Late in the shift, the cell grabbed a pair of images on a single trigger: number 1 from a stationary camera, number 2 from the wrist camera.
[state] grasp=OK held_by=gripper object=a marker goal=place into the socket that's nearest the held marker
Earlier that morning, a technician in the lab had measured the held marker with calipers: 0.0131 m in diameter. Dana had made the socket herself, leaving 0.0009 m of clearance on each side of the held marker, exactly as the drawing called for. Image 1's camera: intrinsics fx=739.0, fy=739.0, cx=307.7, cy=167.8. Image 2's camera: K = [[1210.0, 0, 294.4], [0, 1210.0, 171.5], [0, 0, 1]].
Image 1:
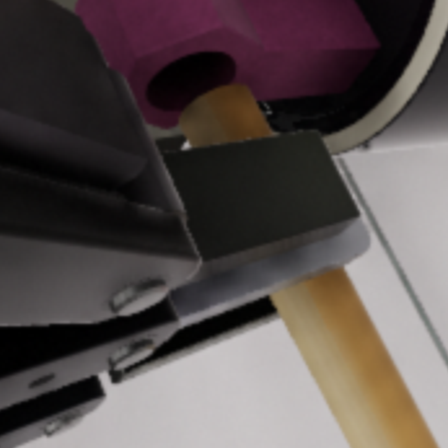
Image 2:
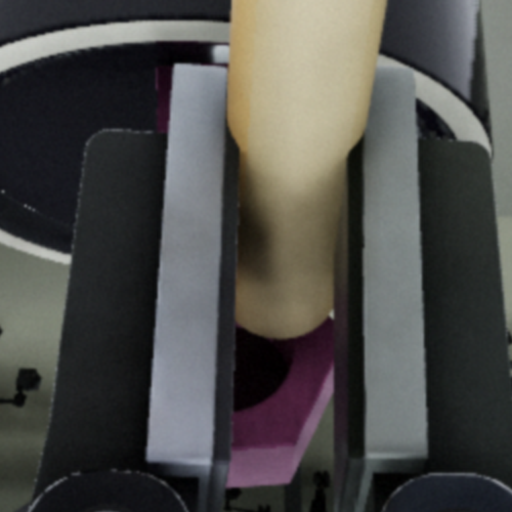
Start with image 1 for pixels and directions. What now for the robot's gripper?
Swing the marker's rear end 3.3° left and 4.5° to the near side, pivoting on its leading end. Shift the marker 2 mm left and 9 mm to the near side. Then slide it straight in.
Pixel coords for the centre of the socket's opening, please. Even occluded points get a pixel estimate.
(192, 82)
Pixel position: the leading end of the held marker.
(214, 107)
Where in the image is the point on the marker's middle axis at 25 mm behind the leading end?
(283, 237)
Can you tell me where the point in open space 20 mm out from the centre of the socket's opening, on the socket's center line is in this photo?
(240, 190)
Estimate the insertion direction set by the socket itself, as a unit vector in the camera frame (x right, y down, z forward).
[-0.41, -0.83, 0.37]
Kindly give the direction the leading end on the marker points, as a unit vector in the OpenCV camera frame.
[-0.47, -0.83, 0.29]
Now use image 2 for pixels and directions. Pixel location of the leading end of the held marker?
(279, 283)
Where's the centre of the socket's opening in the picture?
(226, 344)
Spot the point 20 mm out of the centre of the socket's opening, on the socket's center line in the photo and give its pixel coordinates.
(221, 279)
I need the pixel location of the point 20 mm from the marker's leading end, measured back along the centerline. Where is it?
(288, 192)
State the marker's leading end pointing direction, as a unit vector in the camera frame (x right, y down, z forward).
[-0.06, 0.52, 0.86]
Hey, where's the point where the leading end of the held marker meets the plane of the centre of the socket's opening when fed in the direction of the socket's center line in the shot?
(278, 286)
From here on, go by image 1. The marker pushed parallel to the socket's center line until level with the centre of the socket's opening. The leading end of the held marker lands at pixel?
(212, 102)
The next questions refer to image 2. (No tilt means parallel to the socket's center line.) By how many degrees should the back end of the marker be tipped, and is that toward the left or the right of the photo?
1.6°, toward the left.
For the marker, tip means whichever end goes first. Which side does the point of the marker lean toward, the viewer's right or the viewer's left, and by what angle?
The viewer's left, 1.6°
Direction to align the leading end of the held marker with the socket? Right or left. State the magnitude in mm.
Left, 6 mm
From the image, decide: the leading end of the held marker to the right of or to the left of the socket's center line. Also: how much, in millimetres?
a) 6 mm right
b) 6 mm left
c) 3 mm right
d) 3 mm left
a
